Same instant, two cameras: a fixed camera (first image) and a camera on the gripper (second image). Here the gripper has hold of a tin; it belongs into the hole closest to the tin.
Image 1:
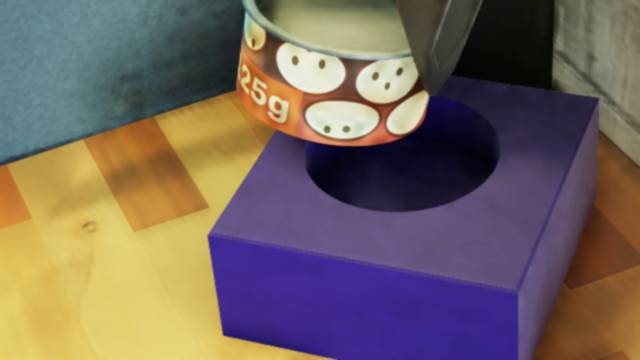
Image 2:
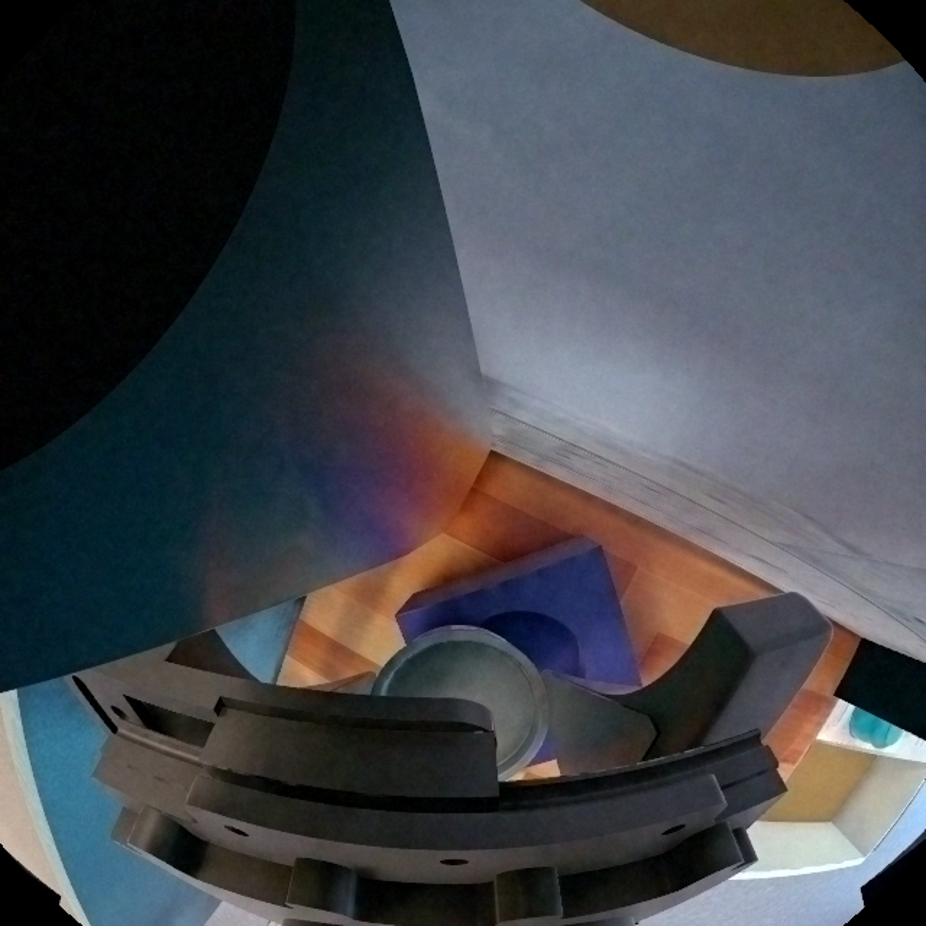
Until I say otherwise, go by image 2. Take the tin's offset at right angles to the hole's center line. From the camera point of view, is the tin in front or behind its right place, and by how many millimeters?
Behind, 4.5 mm
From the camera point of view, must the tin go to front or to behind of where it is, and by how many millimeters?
To front, 4.5 mm
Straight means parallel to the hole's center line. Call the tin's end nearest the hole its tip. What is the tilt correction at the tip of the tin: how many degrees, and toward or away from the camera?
13° toward the camera
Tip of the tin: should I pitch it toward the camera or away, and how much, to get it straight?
Toward, 13°
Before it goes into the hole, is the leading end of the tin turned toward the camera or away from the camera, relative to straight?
away
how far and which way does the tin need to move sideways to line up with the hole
25.4 mm right
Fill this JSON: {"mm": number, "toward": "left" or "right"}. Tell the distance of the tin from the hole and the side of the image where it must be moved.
{"mm": 25.4, "toward": "right"}
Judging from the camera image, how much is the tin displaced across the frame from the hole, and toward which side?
25.4 mm toward the left
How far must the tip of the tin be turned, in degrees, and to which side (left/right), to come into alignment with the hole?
5 degrees, right
